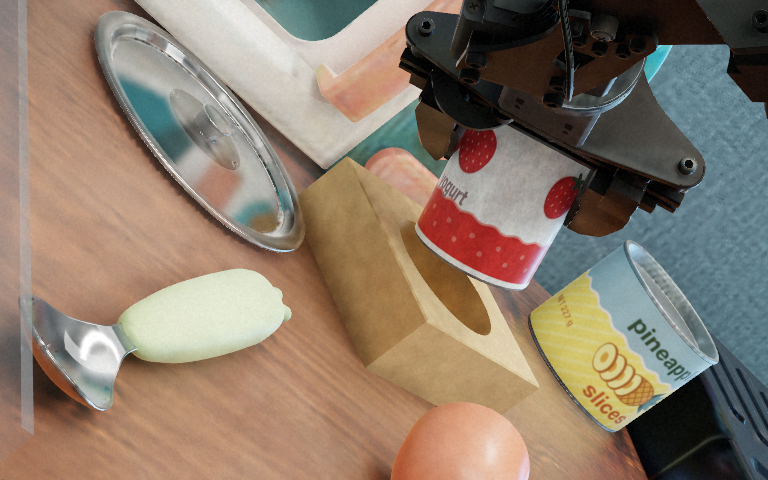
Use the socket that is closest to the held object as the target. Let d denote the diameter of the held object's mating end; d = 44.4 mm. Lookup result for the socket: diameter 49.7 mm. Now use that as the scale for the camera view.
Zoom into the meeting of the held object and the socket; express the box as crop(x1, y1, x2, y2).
crop(340, 80, 680, 420)
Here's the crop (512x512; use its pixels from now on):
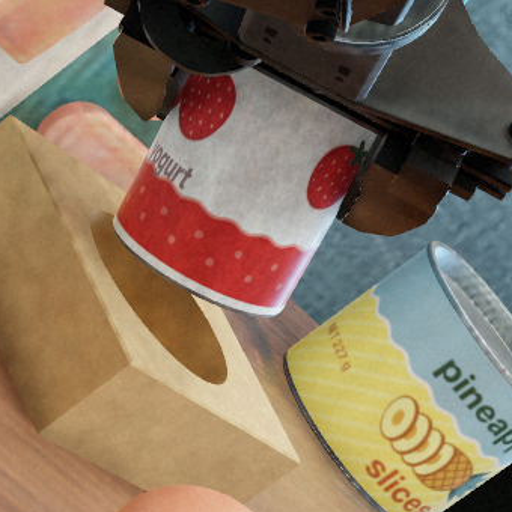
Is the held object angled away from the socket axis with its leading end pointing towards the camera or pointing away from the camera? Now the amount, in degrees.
3° away
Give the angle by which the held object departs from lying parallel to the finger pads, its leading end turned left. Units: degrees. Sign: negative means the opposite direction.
0
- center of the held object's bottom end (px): (195, 267)
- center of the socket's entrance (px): (159, 296)
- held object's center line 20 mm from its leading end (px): (236, 193)
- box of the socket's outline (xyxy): [90, 210, 227, 384]
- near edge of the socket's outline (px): (136, 314)
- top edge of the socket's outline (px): (94, 211)
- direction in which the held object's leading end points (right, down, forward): [-0.45, 0.85, 0.29]
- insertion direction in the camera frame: [-0.76, 0.59, 0.28]
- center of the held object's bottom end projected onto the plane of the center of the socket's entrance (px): (157, 296)
